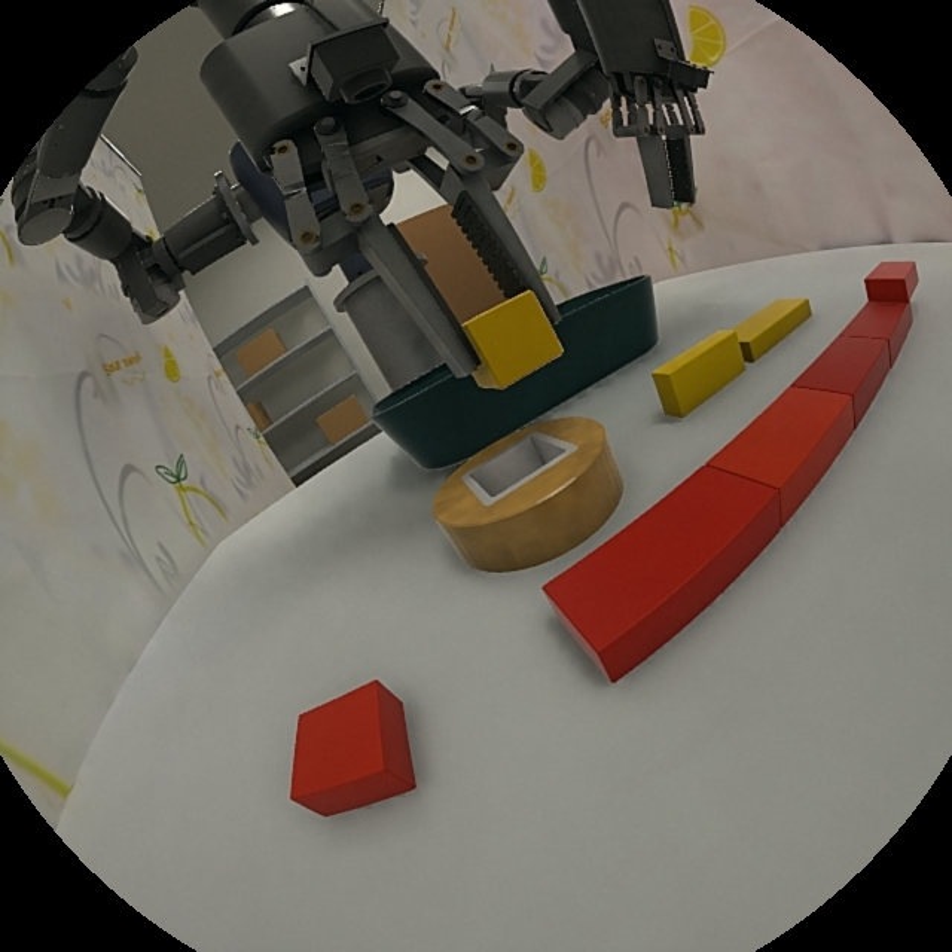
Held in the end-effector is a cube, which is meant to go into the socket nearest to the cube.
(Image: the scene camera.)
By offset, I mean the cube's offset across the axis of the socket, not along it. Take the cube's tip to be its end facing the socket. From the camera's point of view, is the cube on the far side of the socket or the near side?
The far side

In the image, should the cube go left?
Yes
